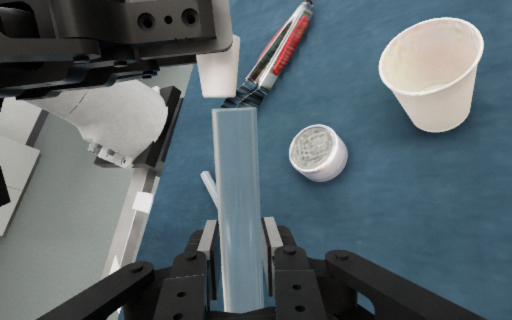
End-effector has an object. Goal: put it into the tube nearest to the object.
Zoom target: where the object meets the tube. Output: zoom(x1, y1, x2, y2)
zoom(150, 30, 280, 160)
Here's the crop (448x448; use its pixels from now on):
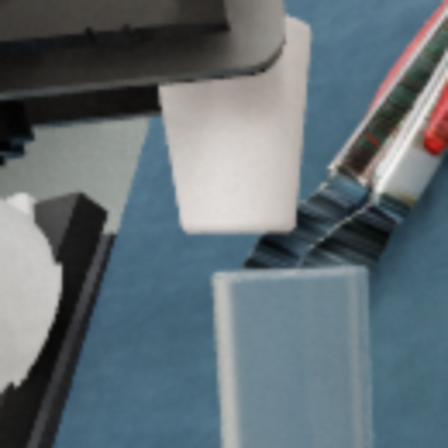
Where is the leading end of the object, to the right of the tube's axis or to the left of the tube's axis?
left
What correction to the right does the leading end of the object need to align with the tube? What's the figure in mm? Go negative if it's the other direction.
6.5
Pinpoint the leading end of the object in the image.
[239, 232]
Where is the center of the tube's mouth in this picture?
[289, 269]
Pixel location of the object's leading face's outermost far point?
[240, 232]
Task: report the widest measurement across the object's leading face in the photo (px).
114 px
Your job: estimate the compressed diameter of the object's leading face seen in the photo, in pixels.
1 px
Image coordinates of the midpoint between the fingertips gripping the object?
[222, 1]
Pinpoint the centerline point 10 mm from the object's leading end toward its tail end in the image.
[236, 155]
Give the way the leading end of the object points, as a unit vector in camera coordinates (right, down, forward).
[0.02, 0.98, 0.20]
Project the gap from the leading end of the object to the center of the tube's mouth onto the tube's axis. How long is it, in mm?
5.2 mm
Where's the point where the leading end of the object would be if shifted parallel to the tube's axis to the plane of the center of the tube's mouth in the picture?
[241, 271]
